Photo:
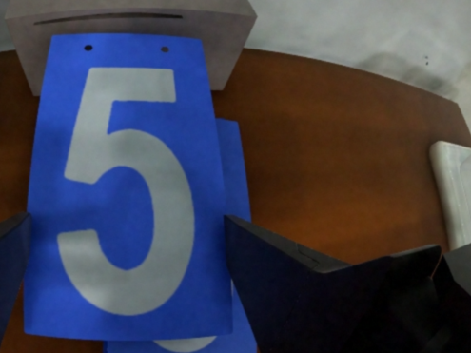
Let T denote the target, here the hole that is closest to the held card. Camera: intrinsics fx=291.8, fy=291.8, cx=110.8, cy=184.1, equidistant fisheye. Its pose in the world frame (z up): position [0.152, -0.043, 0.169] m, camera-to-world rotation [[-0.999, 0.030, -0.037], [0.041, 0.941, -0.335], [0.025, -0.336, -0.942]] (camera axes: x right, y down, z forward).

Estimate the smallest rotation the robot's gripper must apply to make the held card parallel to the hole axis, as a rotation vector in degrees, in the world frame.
[1, 0, 3]
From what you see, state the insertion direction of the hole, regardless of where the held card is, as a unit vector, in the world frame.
[0.01, -1.00, 0.00]
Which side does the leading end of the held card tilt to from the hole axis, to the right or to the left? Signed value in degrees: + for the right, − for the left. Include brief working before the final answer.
Leading end at [126, 33]
50 mm back along its center line: [129, 112]
If it were straight, that would be at [135, 110]
The difference has a component of 6.4 px to the left
At about 2.37 px/mm, that's 6.4 / 2.37 = 2.7 mm
Its rear end leans asin(2.7 / 50) = 3° that way, so its leading end points to the right
Final answer: 3
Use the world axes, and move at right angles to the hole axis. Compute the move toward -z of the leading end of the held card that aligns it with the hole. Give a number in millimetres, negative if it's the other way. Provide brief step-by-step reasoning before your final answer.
Move to the right ≈ -8.5 mm, along [-0.99, -0.01, 0.11]
Move further from the camera ≈ -3.7 mm, along [-0.11, 0.00, -0.99]
z: -8.5 × 0.11 + -3.7 × -0.99 = 2.7 mm
Final answer: -2.7
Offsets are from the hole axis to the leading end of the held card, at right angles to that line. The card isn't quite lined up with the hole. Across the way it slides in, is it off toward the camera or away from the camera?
away
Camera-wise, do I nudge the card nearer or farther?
nearer
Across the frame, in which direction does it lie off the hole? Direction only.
right
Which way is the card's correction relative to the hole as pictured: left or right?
Left
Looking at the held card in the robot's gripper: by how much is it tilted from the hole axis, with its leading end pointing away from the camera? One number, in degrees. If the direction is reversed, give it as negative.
-1
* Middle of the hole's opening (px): [108, 15]
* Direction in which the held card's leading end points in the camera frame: [0.01, -0.95, 0.31]
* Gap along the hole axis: 11.7 mm
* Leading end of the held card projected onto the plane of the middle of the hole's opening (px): [124, 19]
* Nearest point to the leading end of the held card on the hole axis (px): [109, 29]
